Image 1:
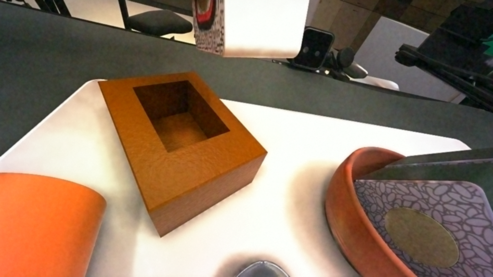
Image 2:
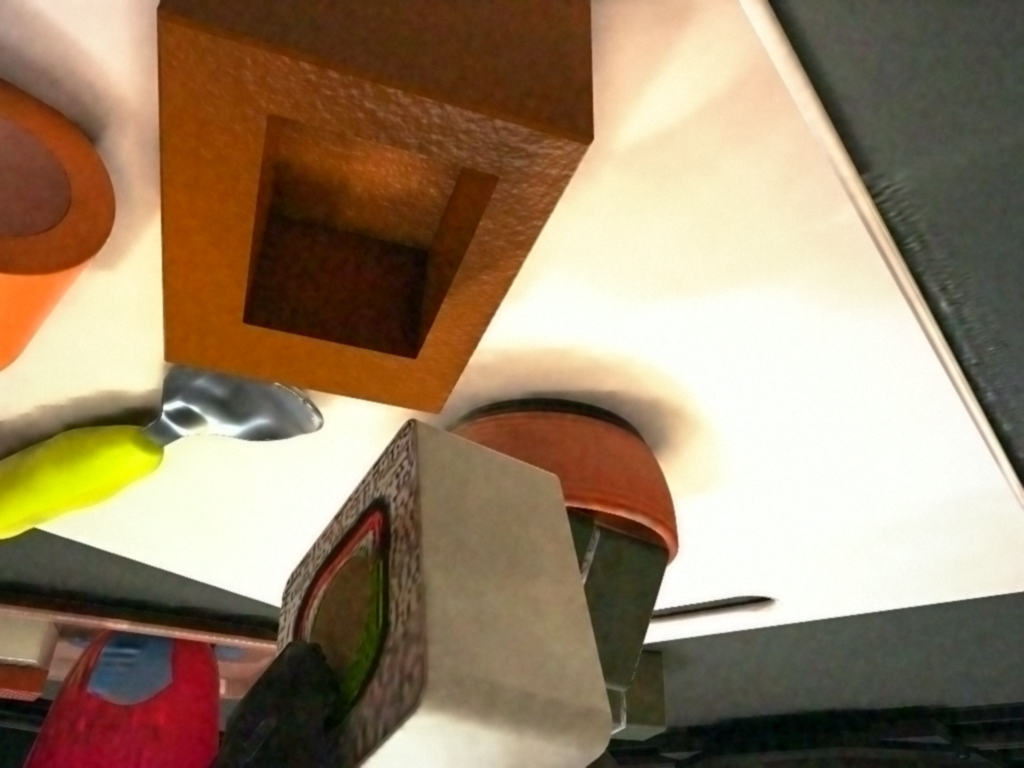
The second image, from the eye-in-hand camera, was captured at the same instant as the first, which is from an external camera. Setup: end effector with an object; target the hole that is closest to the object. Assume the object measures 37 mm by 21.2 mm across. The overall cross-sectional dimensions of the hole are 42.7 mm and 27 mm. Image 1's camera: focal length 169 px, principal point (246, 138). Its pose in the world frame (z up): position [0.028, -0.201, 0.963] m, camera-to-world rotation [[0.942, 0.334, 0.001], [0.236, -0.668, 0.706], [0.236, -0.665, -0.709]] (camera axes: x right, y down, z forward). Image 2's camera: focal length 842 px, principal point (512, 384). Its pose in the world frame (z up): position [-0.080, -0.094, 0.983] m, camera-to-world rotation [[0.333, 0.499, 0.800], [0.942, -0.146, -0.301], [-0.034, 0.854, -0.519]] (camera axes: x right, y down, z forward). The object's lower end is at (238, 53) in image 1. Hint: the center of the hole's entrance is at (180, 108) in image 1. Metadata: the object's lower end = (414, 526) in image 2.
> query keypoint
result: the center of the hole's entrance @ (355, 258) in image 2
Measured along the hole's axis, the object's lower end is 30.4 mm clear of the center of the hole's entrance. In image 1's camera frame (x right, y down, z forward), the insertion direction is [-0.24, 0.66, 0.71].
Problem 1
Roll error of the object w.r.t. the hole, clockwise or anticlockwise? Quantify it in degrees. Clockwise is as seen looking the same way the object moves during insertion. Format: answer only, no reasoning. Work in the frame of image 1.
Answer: 16 deg clockwise

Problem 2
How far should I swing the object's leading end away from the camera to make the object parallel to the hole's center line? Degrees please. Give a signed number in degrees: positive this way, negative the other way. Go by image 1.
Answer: 19

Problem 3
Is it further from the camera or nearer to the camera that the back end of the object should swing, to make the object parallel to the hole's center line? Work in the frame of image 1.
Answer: Nearer

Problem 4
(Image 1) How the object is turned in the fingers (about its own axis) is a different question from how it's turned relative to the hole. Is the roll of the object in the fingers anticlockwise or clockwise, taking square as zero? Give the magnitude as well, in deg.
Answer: 1 deg clockwise

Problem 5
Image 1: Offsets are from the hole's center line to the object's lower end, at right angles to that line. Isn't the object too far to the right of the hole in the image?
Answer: Yes

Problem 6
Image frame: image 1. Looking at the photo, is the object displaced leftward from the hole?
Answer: No

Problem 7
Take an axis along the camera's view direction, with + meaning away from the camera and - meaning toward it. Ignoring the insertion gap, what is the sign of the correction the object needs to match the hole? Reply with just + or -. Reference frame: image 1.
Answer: +

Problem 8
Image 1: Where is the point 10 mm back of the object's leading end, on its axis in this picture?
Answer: (238, 17)

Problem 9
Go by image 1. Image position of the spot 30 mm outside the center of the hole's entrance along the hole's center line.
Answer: (176, 35)

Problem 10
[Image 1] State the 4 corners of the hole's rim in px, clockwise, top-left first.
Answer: (132, 87), (188, 80), (230, 131), (167, 153)

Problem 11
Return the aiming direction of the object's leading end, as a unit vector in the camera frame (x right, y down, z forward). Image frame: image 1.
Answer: [-0.04, 0.87, 0.49]

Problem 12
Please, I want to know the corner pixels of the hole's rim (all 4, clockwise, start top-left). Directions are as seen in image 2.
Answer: (267, 112), (500, 176), (416, 359), (242, 323)

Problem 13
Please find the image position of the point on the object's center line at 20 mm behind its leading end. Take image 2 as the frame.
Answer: (420, 658)

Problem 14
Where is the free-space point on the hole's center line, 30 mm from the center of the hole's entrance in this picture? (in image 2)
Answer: (321, 460)

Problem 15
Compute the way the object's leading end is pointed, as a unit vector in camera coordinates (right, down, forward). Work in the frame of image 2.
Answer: [-0.12, -0.64, 0.76]

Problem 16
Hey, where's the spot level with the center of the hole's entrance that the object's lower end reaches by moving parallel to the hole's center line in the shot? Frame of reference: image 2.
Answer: (433, 339)

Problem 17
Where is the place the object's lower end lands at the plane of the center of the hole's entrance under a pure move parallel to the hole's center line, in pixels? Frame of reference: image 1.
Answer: (224, 120)

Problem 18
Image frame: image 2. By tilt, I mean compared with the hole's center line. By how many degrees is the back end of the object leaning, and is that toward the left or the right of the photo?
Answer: 5°, toward the right.

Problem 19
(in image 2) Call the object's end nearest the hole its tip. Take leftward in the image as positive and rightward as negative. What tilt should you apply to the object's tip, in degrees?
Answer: -5°

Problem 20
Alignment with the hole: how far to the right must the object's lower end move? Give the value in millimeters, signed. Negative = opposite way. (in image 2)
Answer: -12.4

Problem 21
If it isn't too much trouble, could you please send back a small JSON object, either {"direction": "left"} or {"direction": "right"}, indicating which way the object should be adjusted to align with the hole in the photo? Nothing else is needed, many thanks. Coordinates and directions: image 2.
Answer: {"direction": "left"}
